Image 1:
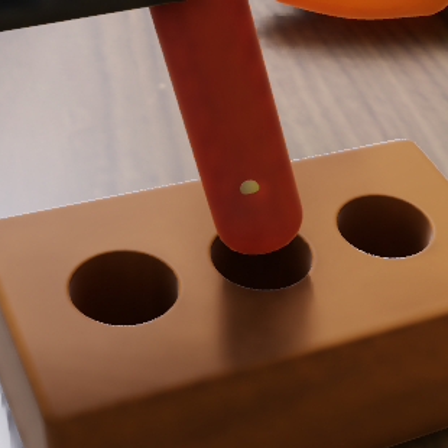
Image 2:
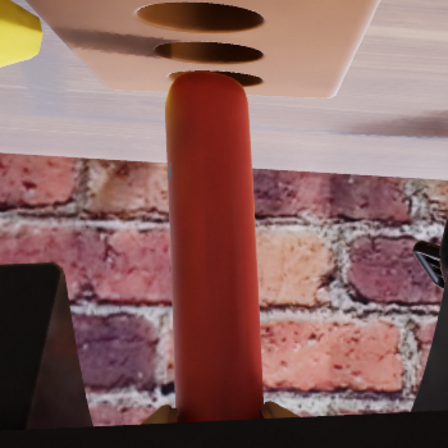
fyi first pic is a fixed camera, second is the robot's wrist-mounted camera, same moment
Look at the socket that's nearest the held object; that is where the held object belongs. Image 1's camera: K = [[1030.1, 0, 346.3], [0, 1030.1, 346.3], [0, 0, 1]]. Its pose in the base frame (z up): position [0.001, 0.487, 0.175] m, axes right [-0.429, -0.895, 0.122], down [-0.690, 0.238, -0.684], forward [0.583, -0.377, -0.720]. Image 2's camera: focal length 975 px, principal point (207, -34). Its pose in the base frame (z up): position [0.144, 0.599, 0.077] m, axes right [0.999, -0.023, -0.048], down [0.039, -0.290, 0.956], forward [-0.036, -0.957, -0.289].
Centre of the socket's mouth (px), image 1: (261, 254)
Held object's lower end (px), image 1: (264, 237)
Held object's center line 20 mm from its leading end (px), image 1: (242, 159)
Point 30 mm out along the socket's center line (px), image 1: (272, 126)
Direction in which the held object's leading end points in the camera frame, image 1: [0.13, 0.61, 0.78]
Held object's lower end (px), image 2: (205, 78)
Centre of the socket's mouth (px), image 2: (208, 52)
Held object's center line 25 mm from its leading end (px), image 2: (200, 211)
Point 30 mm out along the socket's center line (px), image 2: (200, 220)
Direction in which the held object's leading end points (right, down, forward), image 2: [0.03, -0.84, 0.54]
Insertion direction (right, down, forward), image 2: [0.05, -0.96, 0.29]
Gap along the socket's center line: 5 mm
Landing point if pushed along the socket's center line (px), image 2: (206, 52)
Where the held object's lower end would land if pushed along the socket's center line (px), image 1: (263, 255)
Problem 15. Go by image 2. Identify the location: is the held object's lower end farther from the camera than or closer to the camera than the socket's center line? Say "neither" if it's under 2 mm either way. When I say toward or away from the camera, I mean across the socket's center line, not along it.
neither
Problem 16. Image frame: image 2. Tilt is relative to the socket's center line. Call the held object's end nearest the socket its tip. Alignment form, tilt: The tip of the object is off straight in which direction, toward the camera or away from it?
The tip is off straight by 16° away from the camera.
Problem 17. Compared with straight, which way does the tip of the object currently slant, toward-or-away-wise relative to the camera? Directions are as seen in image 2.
Away from the camera
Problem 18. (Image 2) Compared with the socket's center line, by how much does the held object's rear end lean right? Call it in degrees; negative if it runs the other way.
1
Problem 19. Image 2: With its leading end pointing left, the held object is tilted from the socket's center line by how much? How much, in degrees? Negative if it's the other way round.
1
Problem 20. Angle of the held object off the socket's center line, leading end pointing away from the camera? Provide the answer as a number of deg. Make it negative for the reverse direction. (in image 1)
6
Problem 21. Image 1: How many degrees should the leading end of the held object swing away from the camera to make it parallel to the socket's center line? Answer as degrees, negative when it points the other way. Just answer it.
-6
